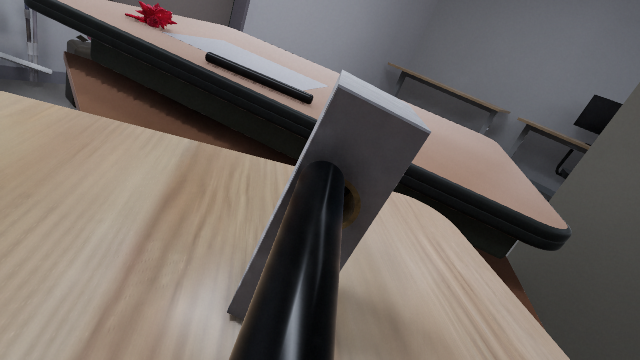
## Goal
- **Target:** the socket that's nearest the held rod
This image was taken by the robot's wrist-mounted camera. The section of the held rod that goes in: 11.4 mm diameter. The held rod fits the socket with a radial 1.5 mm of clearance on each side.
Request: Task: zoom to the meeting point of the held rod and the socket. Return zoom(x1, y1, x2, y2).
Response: zoom(230, 50, 460, 280)
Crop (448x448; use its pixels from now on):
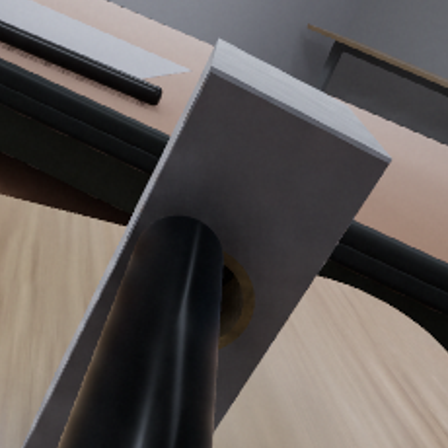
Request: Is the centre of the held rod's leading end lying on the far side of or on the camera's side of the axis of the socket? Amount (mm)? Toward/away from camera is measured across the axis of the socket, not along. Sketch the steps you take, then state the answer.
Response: Leading end at [179, 253], socket at [191, 300]
Gap along the axis ≈ 4.2 mm
Pushed straight in, it lands at [182, 240]
Its miss has a component of 57.4 px towards the camera
Scale that way ≈ 6.54 px/mm
Offset = 57.4 / 6.54 = 8.8 mm
=> Camera's side, 8.8 mm
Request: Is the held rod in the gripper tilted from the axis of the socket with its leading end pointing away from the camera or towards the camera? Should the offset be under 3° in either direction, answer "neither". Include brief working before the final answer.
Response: Leading end at [179, 253]
20 mm back along its center line: [161, 334]
If it were straight, that would be at [163, 332]
The difference has a component of 1.4 px away from the camera
At about 8.56 px/mm, that's 1.4 / 8.56 = 0.2 mm
Its rear end leans asin(0.2 / 20) = 1° that way, so its leading end points towards the camera
=> neither
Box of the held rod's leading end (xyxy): [136, 211, 223, 292]
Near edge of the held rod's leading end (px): [185, 212]
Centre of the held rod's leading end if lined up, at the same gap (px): [189, 315]
